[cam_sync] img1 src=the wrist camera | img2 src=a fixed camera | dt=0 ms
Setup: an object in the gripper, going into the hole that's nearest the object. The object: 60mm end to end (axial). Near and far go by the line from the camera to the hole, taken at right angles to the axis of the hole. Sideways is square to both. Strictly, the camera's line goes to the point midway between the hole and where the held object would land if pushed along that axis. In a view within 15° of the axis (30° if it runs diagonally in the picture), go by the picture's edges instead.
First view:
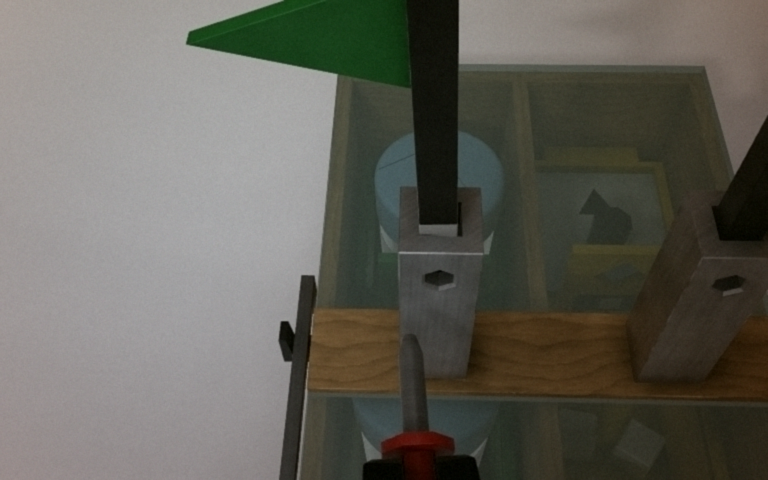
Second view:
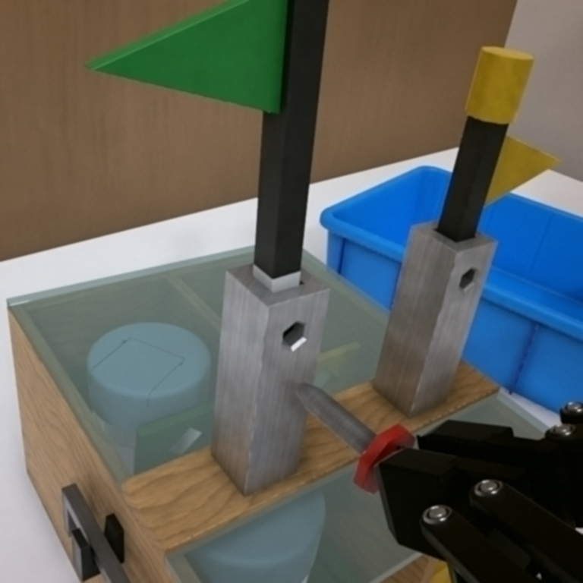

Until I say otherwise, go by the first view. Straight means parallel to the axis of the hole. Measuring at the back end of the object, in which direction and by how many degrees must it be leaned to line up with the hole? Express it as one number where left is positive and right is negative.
+5°
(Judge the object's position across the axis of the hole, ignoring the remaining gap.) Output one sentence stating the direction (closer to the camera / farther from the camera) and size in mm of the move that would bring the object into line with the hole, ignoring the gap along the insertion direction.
Move it 4.8 mm closer to the camera.
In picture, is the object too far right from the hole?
No
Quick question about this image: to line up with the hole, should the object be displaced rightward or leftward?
It should be displaced rightward.
